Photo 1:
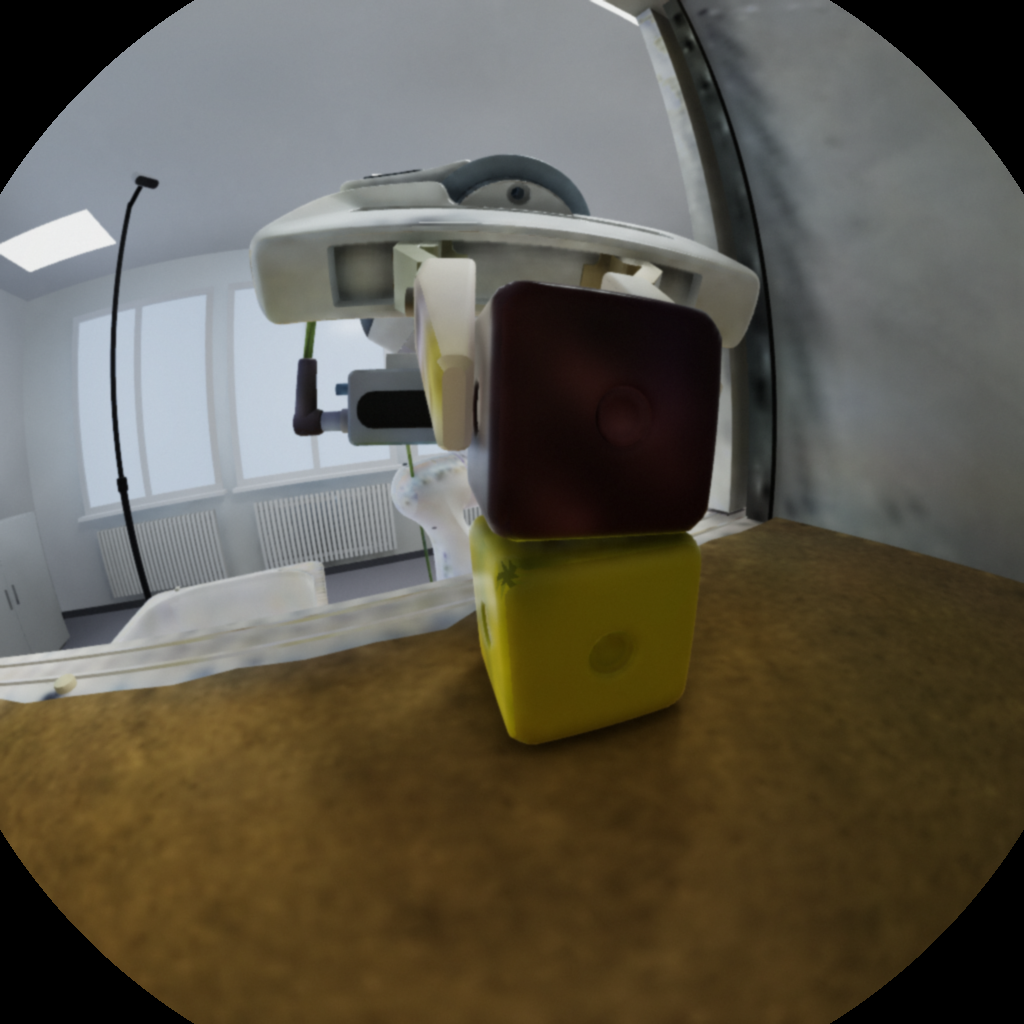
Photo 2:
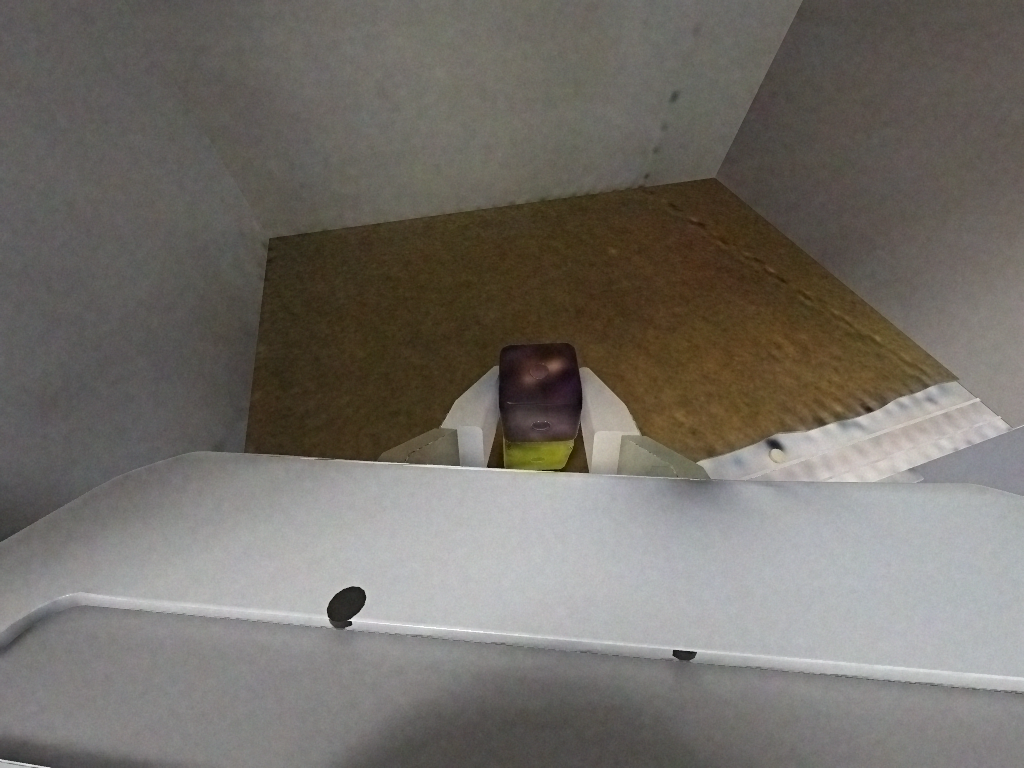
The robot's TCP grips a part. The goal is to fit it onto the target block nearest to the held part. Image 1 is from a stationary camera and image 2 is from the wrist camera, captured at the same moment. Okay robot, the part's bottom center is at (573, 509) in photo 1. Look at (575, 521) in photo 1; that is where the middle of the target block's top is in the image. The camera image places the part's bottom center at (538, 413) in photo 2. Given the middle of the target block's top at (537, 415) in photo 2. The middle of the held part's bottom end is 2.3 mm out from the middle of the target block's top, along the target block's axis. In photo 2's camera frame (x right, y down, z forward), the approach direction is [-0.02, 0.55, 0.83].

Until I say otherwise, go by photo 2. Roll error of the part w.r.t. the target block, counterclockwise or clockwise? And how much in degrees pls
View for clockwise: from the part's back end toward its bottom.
clockwise, 2°
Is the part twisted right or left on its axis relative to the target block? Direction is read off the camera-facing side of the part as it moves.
left
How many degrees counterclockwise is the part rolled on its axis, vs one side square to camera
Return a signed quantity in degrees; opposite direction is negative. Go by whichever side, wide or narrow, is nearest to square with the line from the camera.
+5
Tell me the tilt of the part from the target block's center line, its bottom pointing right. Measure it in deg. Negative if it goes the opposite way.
+4
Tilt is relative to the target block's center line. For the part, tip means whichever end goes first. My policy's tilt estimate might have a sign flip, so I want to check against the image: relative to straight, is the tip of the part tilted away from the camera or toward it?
The tip is tilted toward the camera.
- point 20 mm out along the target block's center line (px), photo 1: (572, 411)
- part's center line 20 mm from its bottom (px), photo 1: (579, 398)
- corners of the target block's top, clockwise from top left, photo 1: (471, 510), (614, 497), (705, 535), (505, 564)
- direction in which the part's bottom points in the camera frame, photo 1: [-0.03, 0.96, 0.27]
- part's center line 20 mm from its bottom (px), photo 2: (538, 391)
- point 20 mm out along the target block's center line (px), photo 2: (540, 395)
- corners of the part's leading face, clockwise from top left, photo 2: (504, 387), (567, 385), (575, 442), (504, 445)
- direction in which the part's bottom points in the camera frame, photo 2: [0.05, 0.59, 0.80]
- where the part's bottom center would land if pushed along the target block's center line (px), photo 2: (537, 415)
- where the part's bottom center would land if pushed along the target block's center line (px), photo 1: (573, 522)
